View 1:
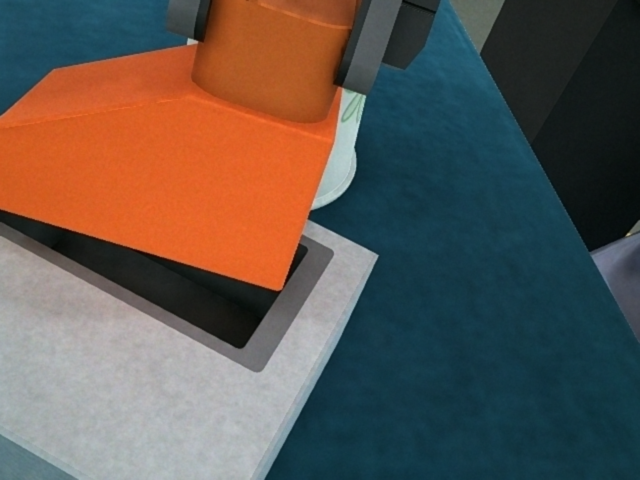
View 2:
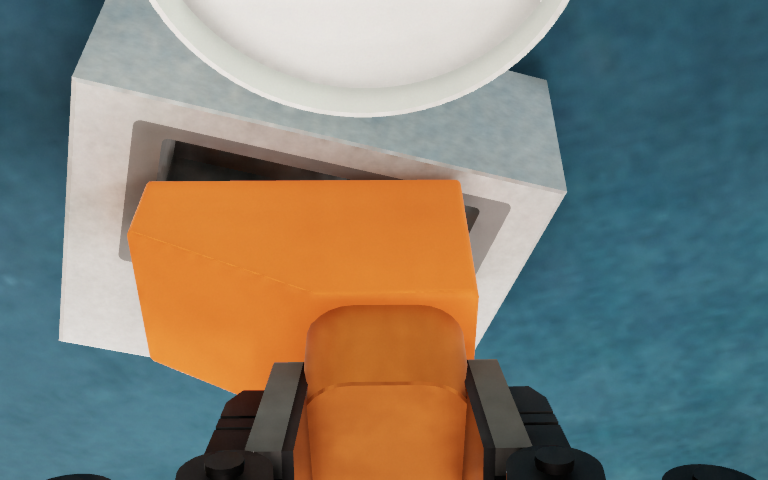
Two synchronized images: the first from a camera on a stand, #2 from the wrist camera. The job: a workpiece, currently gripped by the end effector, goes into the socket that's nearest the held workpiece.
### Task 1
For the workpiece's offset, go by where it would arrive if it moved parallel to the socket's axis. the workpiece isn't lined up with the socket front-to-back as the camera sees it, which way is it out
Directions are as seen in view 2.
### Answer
forward, toward the camera
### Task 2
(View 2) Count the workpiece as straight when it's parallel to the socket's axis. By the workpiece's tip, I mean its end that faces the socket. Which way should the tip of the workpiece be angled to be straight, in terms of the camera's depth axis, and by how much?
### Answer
Toward the camera, 11.2°
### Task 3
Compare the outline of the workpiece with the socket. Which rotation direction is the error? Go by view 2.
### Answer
Counterclockwise
